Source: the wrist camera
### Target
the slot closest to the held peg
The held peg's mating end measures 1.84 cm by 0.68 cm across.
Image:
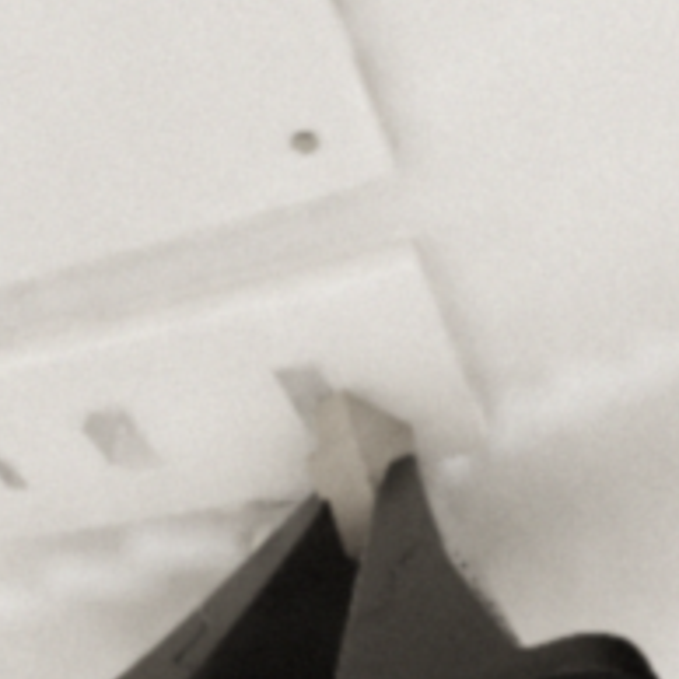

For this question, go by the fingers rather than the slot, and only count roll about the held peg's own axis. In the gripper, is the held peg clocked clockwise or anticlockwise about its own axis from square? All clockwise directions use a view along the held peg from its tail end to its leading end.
anticlockwise

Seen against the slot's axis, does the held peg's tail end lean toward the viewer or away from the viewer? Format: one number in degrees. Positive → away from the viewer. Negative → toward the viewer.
7

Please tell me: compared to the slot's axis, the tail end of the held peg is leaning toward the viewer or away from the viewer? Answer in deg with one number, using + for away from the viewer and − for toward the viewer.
7
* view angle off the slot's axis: 50°
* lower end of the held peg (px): (364, 416)
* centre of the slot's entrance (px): (314, 402)

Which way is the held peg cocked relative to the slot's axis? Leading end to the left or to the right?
left

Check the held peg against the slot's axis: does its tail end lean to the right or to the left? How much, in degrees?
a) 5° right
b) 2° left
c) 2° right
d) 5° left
a
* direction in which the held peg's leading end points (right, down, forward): [-0.13, -0.66, 0.74]
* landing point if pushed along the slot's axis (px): (363, 397)

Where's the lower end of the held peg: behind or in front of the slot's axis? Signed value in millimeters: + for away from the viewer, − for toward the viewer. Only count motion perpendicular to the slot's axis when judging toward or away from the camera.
-1

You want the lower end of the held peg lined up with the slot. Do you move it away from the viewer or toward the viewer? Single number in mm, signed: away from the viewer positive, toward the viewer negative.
1

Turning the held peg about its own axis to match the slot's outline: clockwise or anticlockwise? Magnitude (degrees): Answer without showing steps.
22° clockwise
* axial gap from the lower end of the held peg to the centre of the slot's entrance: 4 mm

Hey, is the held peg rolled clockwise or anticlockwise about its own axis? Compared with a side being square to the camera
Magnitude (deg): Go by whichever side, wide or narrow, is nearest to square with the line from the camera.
35° anticlockwise
